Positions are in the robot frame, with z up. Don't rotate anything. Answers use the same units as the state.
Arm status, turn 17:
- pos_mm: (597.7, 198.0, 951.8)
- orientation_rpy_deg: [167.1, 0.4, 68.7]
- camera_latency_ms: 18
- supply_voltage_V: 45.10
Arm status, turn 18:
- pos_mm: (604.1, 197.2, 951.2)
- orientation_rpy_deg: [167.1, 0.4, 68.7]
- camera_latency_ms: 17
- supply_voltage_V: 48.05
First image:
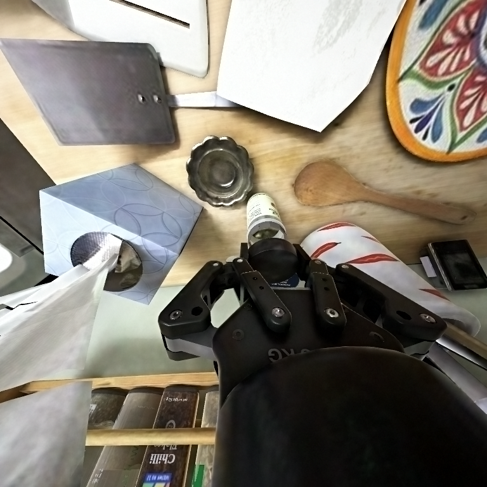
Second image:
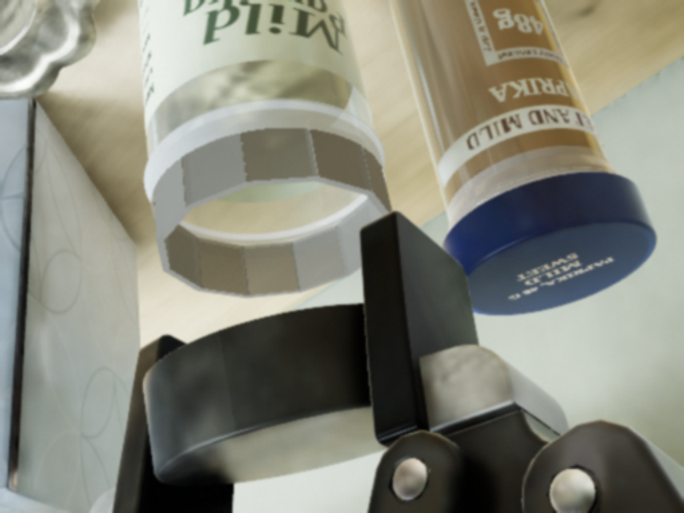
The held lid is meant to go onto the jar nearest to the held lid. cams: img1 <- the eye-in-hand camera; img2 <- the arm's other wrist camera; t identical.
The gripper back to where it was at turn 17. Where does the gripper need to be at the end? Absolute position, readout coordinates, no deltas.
(597.7, 198.0, 951.8)
